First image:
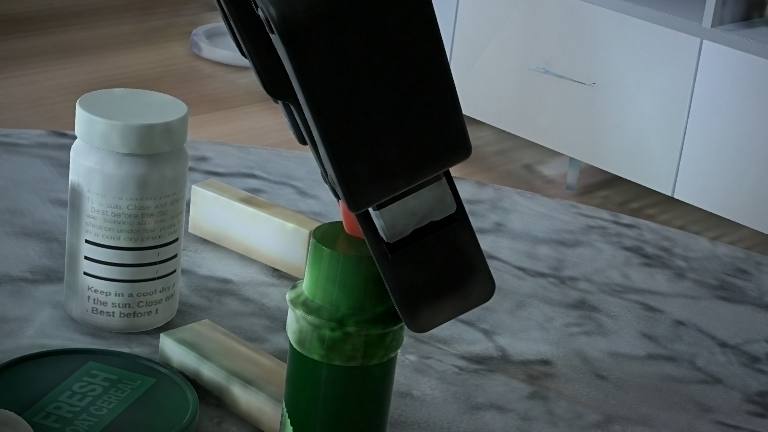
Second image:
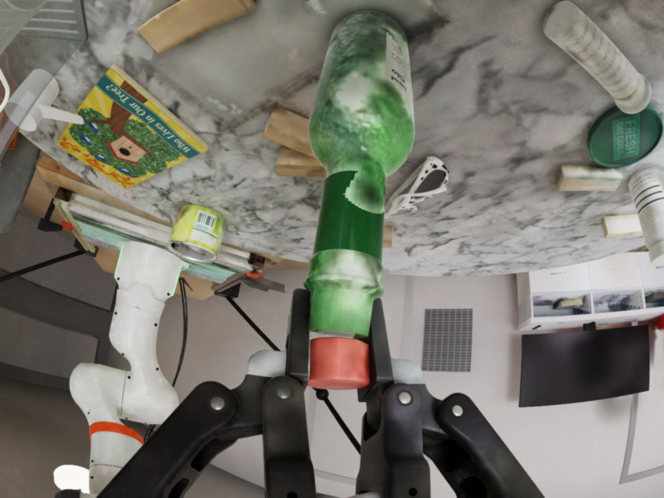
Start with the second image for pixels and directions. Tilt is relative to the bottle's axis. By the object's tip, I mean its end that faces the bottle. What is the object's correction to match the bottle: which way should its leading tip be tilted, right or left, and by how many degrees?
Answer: Right, 5 degrees
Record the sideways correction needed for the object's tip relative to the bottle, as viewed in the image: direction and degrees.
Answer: Right, 5°
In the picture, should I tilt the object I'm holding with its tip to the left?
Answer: No
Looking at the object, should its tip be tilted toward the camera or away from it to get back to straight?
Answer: toward
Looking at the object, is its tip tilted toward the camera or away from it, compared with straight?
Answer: away
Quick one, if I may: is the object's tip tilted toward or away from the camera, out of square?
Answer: Away
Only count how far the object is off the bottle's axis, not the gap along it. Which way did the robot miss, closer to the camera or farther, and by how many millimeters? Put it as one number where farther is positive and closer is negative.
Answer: +8.8 mm
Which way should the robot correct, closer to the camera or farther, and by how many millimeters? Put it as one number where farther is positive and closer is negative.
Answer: -8.8 mm
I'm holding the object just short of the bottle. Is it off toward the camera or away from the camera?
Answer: It's off away from the camera.
